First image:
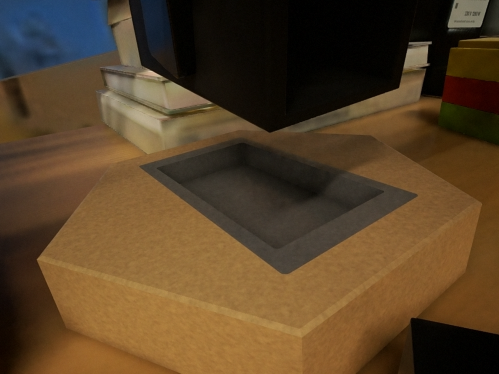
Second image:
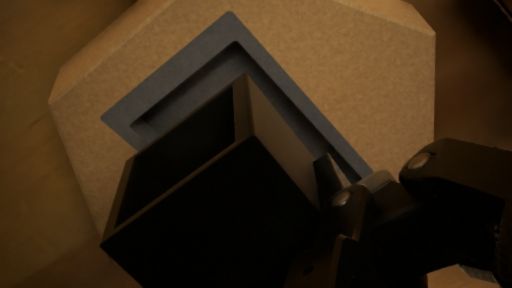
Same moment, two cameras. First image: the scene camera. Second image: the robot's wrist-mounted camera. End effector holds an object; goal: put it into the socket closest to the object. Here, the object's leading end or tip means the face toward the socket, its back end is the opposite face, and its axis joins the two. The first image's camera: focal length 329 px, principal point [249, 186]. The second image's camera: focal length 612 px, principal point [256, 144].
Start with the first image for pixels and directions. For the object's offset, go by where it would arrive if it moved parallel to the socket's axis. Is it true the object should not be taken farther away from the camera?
No

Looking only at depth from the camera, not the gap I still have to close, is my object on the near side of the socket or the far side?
It's on the near side.

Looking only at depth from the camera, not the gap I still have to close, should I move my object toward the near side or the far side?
Toward the far side.

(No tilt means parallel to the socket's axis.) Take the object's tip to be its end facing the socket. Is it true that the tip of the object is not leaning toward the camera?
Yes

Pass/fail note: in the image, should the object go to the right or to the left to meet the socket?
To the left

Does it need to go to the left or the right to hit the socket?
left
